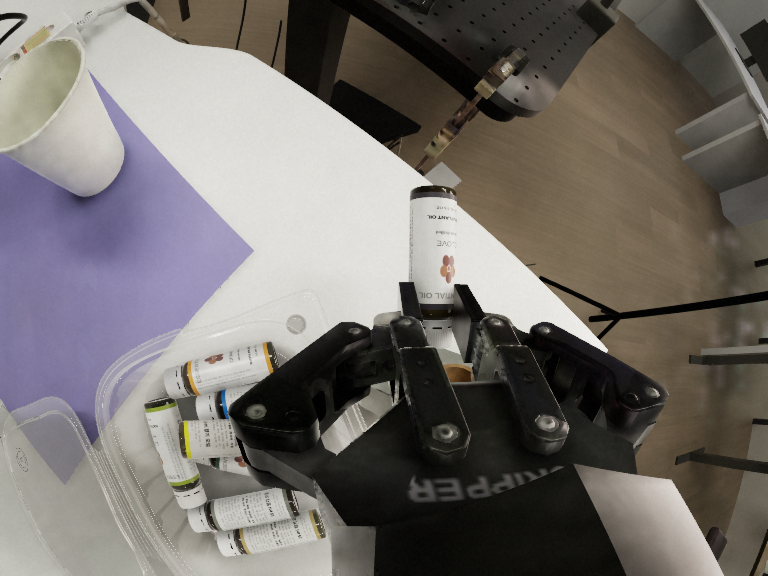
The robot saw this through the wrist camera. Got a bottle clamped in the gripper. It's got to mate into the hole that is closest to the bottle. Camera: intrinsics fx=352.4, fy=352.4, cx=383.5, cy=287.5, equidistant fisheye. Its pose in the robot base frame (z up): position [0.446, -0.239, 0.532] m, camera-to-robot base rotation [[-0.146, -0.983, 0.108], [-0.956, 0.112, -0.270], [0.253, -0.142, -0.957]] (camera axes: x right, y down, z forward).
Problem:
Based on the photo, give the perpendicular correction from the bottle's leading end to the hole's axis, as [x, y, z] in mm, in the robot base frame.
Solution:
[-0.3, -15.6, 1.9]
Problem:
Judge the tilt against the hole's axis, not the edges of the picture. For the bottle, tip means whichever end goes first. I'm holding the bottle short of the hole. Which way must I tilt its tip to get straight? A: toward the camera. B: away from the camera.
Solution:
B
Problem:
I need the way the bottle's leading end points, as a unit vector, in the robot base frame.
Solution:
[-0.98, 0.12, -0.17]
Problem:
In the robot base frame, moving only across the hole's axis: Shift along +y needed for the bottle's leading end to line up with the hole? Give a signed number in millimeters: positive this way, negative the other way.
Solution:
-15.6
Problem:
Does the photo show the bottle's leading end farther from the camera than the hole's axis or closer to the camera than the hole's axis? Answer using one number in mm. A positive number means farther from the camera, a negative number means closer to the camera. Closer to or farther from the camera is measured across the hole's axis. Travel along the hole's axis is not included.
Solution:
-5.7
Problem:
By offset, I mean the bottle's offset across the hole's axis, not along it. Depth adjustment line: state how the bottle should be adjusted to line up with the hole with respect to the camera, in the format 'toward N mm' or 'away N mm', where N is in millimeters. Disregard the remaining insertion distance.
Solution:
away 5.7 mm
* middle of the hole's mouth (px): [455, 380]
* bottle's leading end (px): [430, 345]
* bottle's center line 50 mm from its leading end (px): [432, 245]
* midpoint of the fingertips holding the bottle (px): [431, 301]
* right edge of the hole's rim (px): [476, 382]
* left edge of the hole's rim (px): [433, 379]
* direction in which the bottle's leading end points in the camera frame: [-0.02, 1.00, 0.03]
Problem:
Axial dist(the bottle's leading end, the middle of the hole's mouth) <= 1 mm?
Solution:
no
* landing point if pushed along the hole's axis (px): [428, 385]
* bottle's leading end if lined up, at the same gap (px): [459, 340]
